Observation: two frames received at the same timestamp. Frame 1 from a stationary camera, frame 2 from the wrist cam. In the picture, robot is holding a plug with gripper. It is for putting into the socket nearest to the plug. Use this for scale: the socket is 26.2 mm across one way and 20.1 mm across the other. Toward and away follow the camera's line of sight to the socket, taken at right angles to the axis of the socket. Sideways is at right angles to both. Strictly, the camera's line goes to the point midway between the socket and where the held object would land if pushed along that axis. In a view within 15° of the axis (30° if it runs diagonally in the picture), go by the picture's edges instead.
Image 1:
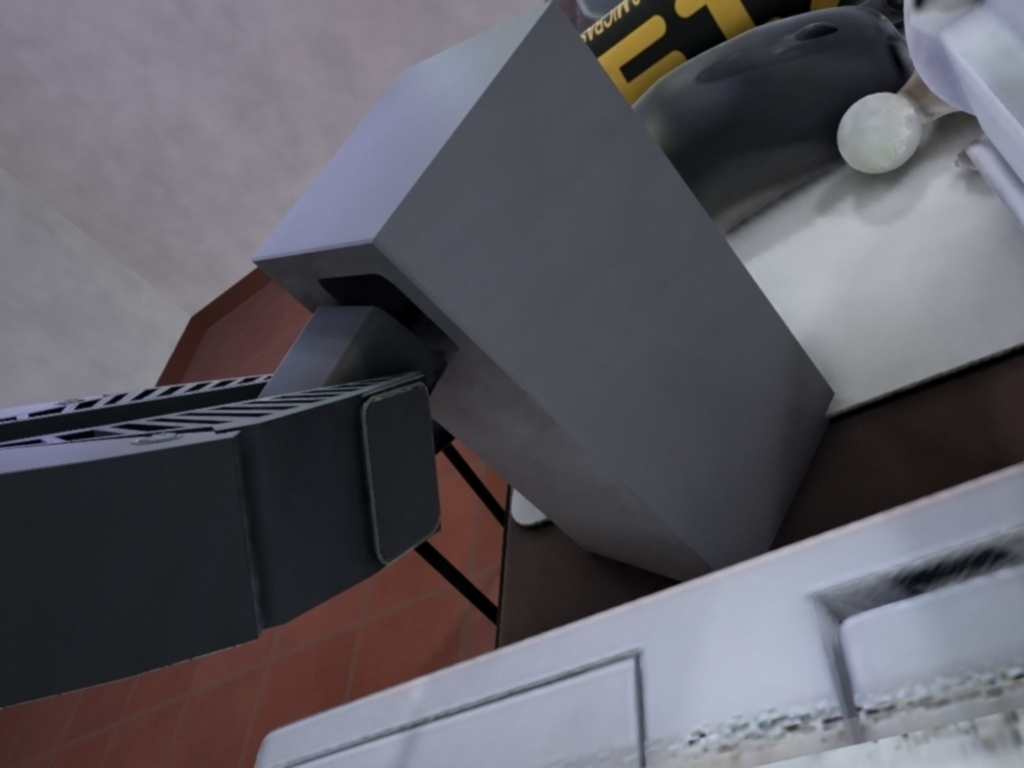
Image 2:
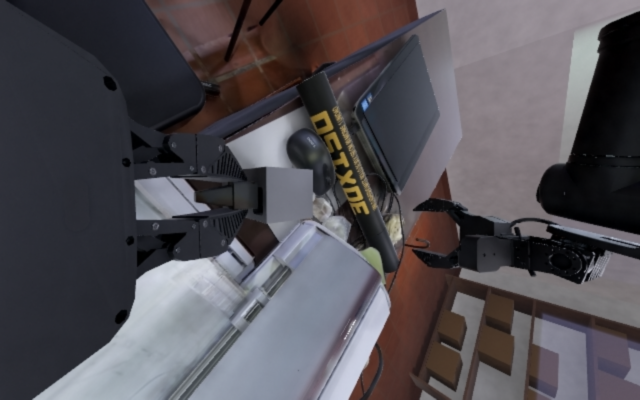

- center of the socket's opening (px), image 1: (386, 314)
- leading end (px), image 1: (381, 335)
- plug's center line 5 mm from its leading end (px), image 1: (367, 358)
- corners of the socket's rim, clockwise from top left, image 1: (313, 279), (382, 272), (465, 352), (389, 348)
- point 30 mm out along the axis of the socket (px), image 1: (284, 456)
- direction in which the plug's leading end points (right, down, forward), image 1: [0.46, -0.84, 0.29]
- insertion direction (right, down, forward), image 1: [0.51, -0.80, 0.32]
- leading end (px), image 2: (253, 194)
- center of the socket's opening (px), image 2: (257, 201)
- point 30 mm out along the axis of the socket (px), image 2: (224, 202)
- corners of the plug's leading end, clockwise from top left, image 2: (250, 181), (257, 182), (257, 208), (250, 206)
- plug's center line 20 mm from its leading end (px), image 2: (232, 195)
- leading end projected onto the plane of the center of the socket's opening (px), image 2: (255, 194)
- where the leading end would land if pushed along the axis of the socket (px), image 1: (386, 328)

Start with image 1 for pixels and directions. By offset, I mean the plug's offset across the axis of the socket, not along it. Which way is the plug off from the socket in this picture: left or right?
right

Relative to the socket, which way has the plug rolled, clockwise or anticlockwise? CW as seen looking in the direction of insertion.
clockwise

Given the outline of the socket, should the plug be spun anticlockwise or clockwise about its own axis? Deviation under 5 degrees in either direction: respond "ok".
ok

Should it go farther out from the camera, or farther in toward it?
Farther in toward the camera, 7 mm.

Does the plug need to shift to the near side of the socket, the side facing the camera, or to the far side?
near

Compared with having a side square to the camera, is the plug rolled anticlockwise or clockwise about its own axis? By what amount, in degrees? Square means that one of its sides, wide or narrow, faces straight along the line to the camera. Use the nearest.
26 degrees clockwise
